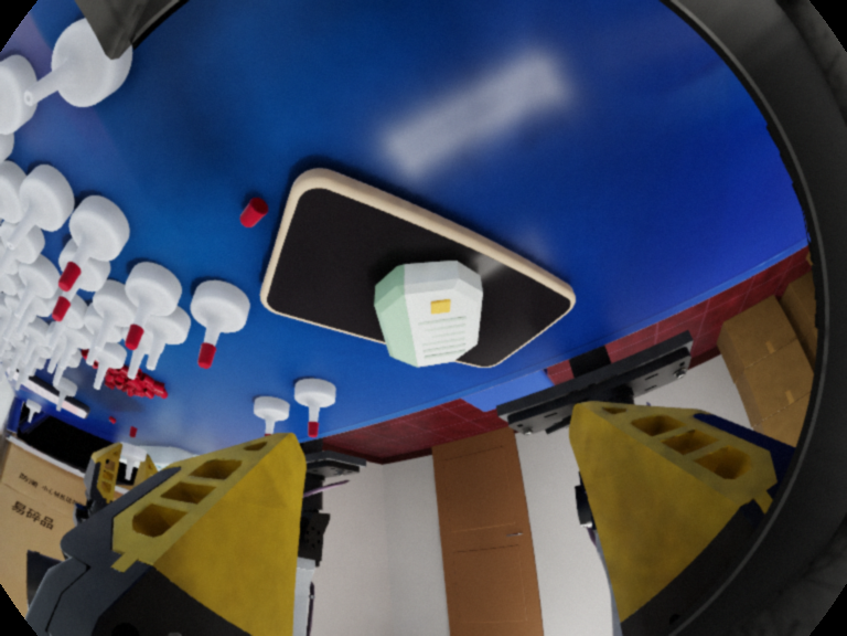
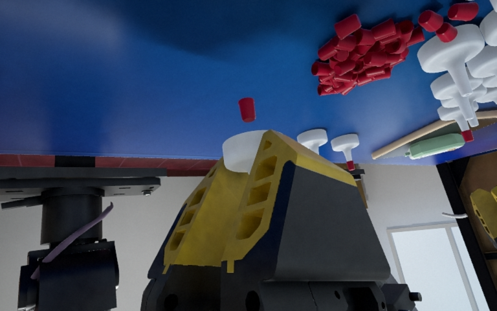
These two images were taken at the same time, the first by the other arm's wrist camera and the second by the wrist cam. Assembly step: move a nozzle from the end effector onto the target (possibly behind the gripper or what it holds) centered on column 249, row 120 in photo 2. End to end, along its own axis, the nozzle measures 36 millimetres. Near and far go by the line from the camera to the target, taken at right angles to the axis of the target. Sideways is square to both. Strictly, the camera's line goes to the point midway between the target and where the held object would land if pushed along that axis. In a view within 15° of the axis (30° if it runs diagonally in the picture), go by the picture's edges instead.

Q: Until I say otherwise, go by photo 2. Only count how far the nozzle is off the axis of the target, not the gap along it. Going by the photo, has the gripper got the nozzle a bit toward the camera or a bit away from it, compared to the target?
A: A bit away from the camera, 4.5 mm.
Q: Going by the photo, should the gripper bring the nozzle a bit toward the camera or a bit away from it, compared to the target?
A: A bit toward the camera, 4.5 mm.
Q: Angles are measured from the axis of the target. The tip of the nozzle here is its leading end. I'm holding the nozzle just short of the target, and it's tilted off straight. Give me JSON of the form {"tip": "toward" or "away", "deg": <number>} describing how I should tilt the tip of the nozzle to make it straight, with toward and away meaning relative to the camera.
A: {"tip": "toward", "deg": 2}
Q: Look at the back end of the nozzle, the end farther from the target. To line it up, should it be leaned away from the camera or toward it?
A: Away
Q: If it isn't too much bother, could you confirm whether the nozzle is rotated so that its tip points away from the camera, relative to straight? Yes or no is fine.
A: Yes
